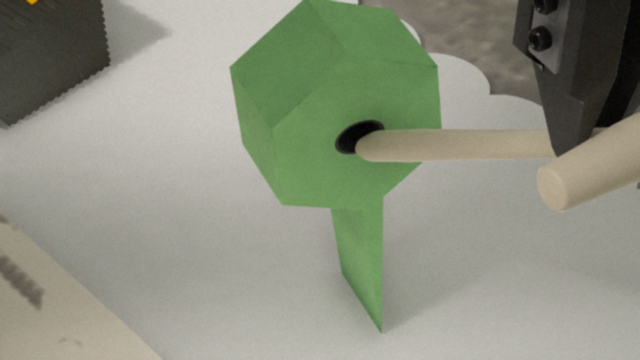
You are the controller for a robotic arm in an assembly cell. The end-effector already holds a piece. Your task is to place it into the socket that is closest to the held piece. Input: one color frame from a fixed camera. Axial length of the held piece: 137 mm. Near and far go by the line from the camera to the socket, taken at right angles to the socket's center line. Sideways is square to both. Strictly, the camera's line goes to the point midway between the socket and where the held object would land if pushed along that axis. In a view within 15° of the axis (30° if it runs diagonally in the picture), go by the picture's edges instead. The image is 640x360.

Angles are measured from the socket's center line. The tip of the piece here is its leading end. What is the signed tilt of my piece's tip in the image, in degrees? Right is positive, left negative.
-22°

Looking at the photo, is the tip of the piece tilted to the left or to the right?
To the left.

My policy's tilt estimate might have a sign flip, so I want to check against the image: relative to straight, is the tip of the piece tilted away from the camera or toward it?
The tip is tilted away from the camera.

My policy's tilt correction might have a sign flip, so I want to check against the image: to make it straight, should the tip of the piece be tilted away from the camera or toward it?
The tip should be tilted toward the camera.
